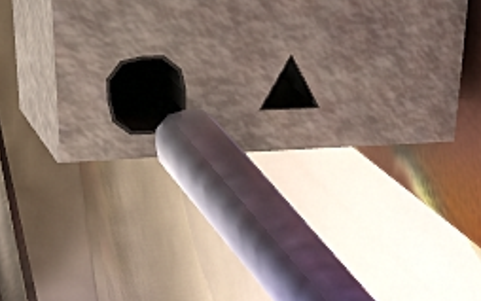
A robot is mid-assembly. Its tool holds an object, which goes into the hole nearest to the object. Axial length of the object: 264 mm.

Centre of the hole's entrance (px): (147, 95)
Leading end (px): (181, 133)
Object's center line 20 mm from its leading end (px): (259, 224)
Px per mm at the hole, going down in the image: 8.6
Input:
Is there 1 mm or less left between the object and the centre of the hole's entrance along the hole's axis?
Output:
No
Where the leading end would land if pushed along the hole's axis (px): (156, 106)
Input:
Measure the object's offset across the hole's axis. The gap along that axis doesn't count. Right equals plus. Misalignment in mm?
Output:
1 mm
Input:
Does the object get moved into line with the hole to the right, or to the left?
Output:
left
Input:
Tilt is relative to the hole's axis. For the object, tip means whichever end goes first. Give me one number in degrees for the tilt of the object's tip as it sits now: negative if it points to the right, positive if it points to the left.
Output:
+4°
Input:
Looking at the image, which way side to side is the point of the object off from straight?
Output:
Left
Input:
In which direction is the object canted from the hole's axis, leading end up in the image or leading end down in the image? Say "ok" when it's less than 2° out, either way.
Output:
Up
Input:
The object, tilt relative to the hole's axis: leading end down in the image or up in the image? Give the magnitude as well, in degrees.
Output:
9° up
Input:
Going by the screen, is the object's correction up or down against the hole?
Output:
The correction is up on the screen.
